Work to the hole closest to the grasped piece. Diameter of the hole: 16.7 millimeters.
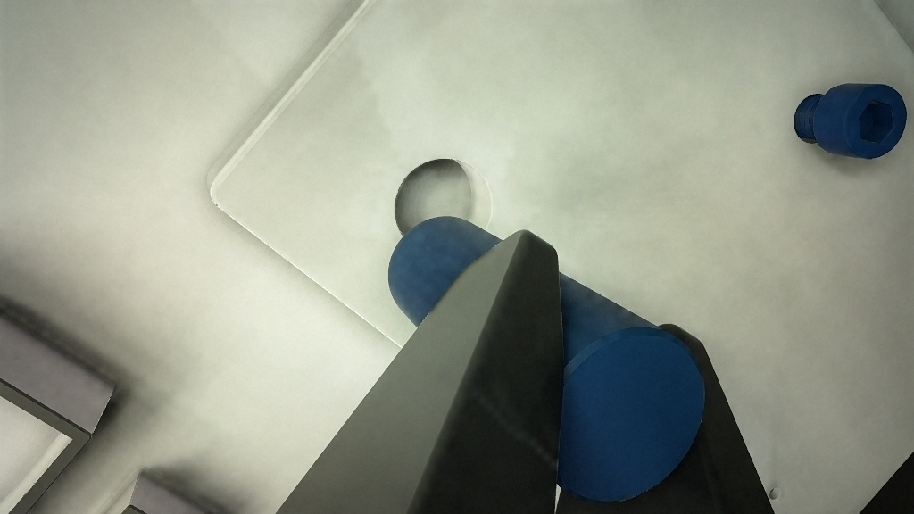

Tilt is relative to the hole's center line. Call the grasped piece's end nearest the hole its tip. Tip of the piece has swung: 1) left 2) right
1
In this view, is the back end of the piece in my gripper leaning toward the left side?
No
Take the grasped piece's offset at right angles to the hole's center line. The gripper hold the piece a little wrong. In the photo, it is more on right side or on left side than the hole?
Left side
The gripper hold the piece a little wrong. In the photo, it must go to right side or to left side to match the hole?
Right side
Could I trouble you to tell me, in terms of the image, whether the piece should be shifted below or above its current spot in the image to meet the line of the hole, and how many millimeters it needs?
Above, 5.2 mm
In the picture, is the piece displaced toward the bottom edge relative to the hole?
Yes
